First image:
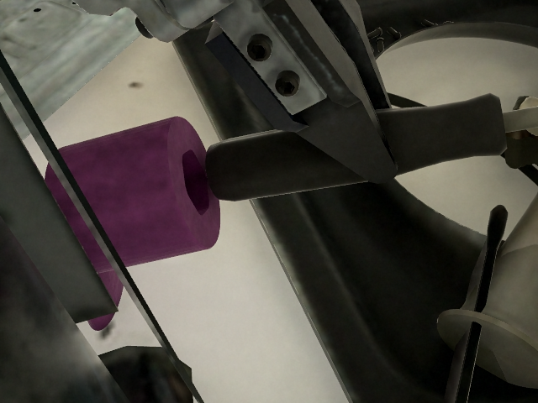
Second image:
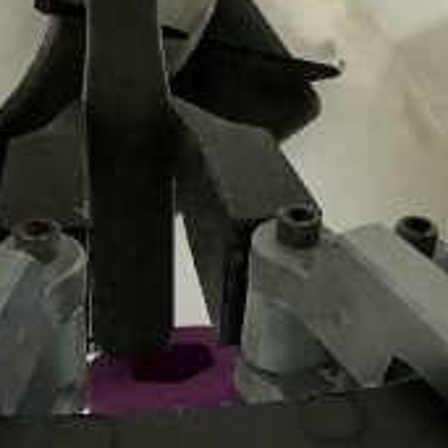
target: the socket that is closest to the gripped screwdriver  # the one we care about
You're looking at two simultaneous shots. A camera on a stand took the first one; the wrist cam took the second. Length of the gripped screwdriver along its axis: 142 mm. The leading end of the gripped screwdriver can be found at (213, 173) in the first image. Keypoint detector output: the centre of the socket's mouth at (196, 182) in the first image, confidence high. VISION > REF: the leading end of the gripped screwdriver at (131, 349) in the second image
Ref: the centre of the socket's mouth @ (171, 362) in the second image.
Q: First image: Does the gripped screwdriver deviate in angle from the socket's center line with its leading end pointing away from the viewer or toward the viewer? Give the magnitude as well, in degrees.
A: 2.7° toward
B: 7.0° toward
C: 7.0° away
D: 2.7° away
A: C
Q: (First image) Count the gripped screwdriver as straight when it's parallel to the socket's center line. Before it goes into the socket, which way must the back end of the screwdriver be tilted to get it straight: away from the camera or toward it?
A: The back end must be tilted 7.0° away from the camera.
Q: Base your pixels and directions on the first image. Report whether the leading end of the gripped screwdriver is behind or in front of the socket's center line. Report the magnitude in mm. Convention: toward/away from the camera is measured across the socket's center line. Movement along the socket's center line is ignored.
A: Behind, 8.5 mm
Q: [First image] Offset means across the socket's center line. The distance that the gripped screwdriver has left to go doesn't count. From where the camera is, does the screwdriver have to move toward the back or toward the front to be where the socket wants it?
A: front
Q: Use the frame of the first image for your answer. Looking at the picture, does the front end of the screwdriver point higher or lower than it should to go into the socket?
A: higher
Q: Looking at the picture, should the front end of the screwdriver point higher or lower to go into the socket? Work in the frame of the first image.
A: lower
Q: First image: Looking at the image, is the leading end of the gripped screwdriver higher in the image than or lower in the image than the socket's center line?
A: Higher
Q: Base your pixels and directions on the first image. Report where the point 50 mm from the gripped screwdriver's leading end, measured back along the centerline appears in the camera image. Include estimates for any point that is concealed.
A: (383, 143)
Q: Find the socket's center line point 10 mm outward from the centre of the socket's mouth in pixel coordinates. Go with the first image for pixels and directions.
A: (229, 173)
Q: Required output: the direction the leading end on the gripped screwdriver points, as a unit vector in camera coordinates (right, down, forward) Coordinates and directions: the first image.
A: [-0.93, 0.14, 0.33]
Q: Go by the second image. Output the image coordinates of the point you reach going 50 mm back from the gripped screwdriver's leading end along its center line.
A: (126, 115)
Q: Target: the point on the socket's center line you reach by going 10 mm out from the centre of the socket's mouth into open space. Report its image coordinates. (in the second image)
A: (164, 319)
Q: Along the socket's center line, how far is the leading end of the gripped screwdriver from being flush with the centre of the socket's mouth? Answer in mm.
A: 2.9 mm
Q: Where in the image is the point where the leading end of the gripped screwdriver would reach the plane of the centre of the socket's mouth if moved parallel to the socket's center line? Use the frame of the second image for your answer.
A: (133, 361)
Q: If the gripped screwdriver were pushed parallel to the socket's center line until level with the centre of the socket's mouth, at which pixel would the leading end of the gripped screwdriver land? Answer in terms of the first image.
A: (204, 175)
